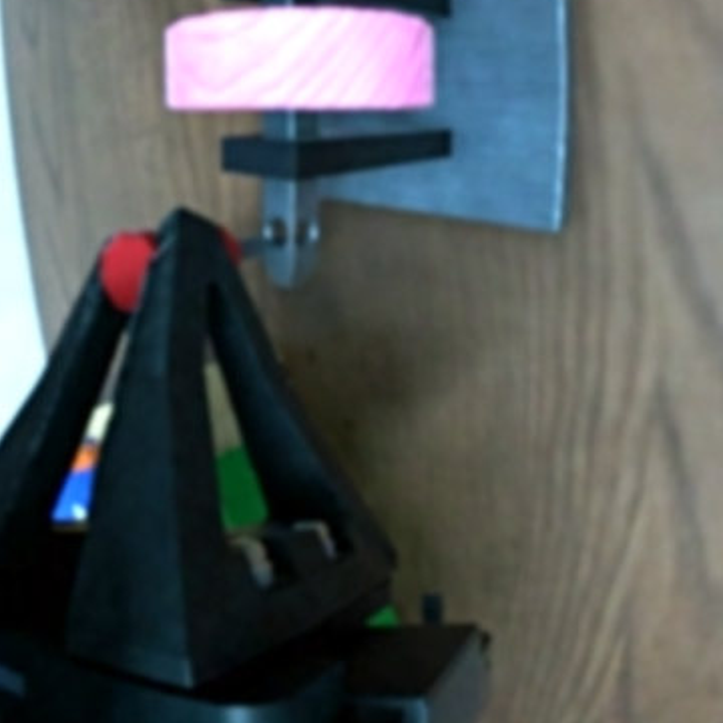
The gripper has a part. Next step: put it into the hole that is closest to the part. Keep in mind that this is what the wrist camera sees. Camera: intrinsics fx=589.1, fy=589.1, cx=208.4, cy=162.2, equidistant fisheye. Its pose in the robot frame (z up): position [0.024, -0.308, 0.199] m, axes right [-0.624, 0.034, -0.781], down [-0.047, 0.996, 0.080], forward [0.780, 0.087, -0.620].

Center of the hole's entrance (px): [277, 232]
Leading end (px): [266, 245]
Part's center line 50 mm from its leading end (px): [150, 269]
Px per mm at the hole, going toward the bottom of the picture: 3.7
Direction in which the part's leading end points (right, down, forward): [0.53, 0.02, 0.85]
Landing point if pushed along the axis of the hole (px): [278, 242]
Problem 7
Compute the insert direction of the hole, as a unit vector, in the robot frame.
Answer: [0.00, 0.00, -1.00]
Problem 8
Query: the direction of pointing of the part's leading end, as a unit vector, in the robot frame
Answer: [0.33, 0.12, -0.94]
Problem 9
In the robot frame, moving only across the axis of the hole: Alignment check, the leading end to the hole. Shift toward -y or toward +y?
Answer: -y
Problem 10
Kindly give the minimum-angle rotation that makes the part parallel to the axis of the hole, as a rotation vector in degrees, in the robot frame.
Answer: [-7, 19, 0]
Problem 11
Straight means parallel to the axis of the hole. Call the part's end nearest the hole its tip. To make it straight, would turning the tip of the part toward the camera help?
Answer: Yes
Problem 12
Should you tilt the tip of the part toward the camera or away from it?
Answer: toward
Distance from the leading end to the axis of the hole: 2.8 mm
